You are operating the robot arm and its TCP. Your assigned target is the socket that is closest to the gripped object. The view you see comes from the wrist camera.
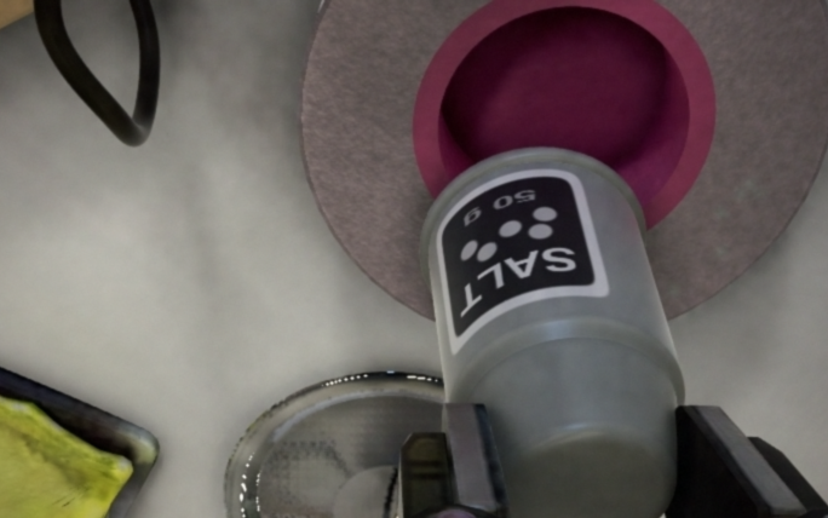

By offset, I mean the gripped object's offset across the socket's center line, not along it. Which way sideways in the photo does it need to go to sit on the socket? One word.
right
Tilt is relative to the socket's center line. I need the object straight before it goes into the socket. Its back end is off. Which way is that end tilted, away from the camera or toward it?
Away from the camera.
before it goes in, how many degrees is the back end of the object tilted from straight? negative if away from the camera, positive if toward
-5°
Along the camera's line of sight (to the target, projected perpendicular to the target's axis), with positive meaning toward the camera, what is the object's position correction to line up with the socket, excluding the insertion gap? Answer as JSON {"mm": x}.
{"mm": 21.7}
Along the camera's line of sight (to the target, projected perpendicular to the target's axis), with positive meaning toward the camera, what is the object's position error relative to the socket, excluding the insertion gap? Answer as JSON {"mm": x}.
{"mm": -21.7}
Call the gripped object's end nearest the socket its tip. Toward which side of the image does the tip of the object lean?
Left
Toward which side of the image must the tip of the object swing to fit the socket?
Right
